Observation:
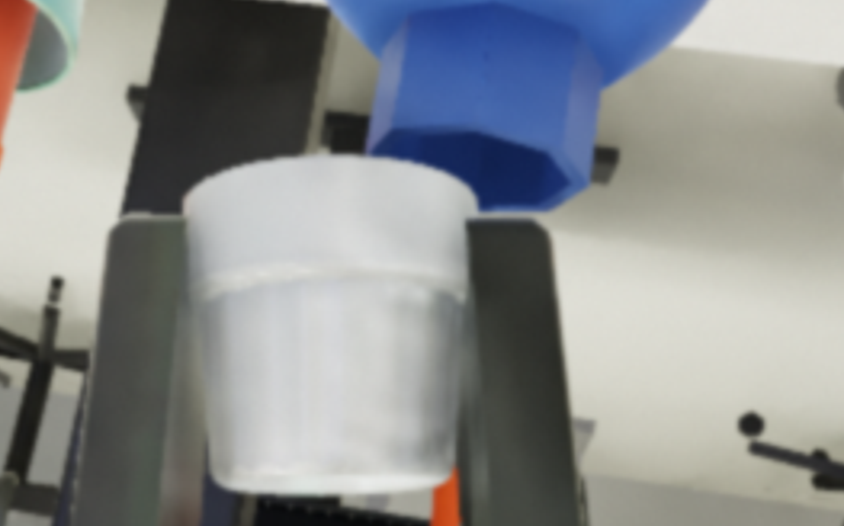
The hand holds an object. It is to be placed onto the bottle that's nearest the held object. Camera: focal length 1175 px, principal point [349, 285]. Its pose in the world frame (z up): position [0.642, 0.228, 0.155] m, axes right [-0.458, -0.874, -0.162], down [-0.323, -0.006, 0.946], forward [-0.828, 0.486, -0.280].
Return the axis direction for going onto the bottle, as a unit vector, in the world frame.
[0.00, 0.00, -1.00]
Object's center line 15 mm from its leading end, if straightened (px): [299, 376]
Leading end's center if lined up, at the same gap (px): [466, 235]

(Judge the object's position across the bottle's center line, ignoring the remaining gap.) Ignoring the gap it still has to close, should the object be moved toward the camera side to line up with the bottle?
No

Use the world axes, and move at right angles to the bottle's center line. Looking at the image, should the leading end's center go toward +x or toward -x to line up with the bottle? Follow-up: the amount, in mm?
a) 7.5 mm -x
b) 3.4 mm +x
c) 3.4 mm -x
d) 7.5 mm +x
a
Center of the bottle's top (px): [475, 173]

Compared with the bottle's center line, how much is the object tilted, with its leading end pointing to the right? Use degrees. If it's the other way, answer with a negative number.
-10

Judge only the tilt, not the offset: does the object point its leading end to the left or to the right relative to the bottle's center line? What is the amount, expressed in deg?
Left, 10°
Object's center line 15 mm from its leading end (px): [331, 379]
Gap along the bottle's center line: 5.8 mm

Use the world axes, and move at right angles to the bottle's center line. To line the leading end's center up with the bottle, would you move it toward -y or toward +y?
-y

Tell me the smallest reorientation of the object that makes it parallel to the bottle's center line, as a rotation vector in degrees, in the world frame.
[-8, 6, 0]
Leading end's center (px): [330, 204]

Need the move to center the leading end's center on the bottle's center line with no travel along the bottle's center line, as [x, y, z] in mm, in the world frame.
[-7.5, -9.5, 0.0]
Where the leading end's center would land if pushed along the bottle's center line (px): [341, 142]
